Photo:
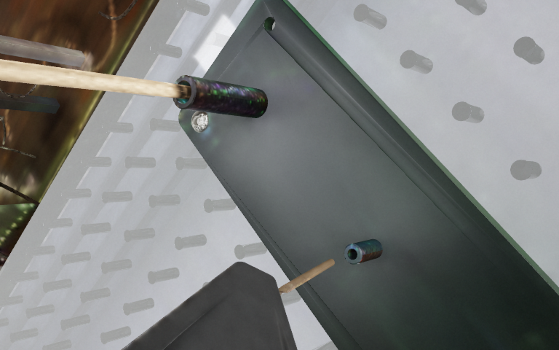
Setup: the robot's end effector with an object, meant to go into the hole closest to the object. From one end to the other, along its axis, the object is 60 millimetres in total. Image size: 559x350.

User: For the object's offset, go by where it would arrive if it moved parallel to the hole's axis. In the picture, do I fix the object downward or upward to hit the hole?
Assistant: Fix it upward in the picture.
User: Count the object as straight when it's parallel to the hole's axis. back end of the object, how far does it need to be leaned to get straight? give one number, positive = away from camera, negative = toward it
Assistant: +6°
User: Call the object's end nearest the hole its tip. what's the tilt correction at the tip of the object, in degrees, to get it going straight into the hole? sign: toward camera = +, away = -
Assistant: +6°
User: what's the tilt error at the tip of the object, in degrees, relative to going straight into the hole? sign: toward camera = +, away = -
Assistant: -6°
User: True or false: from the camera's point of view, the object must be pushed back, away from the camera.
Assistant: False
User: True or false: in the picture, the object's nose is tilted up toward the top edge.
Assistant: True
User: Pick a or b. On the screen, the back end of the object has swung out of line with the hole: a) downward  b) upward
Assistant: a
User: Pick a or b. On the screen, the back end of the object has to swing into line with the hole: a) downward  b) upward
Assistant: b
